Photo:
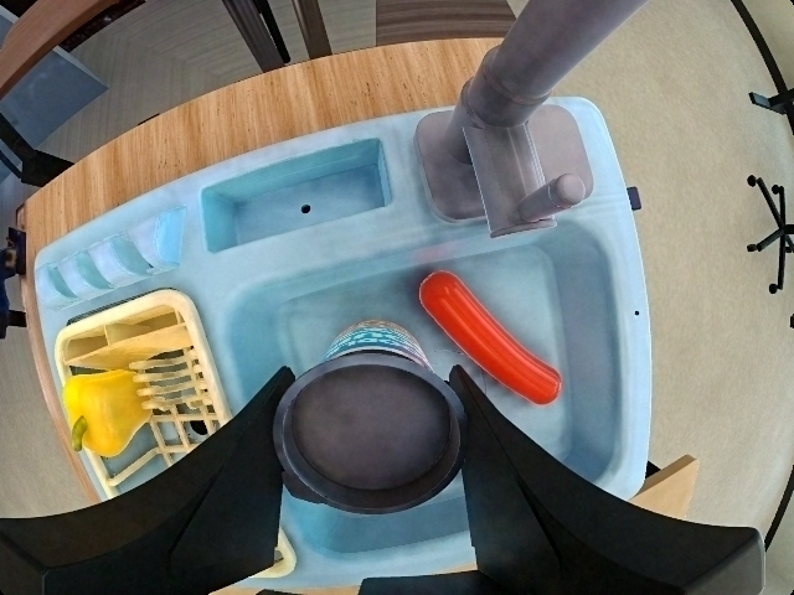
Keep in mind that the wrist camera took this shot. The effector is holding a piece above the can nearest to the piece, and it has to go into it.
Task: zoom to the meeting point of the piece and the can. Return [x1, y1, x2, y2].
[220, 270, 500, 550]
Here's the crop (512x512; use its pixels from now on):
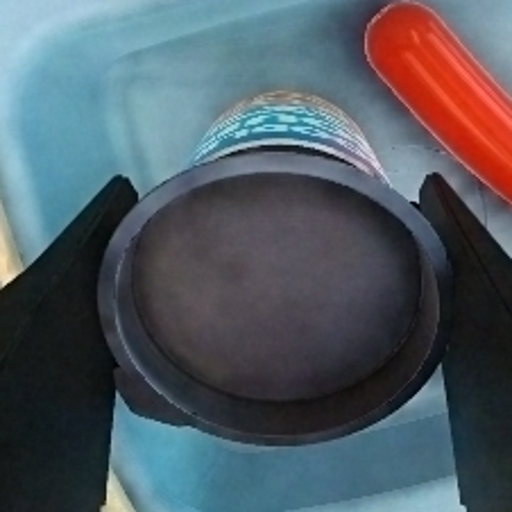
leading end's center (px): [277, 290]
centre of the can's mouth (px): [281, 272]
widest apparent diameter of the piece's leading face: 295 px
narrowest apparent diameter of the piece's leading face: 246 px
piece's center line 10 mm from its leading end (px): [276, 318]
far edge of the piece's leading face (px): [273, 398]
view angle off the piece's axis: 32 degrees
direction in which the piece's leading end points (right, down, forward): [-0.04, -0.18, 0.98]
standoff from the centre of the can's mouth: 16.1 mm
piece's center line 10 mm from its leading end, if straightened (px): [276, 313]
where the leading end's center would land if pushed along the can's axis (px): [278, 259]

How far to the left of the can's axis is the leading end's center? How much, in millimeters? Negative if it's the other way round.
0.7

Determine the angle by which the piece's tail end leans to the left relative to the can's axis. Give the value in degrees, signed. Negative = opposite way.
0

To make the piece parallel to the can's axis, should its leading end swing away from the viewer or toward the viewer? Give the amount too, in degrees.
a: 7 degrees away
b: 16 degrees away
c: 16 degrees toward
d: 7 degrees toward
a

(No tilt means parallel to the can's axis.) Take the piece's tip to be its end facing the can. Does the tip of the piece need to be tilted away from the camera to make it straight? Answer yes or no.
yes

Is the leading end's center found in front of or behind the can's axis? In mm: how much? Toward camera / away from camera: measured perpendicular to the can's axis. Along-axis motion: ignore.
in front, 3.3 mm
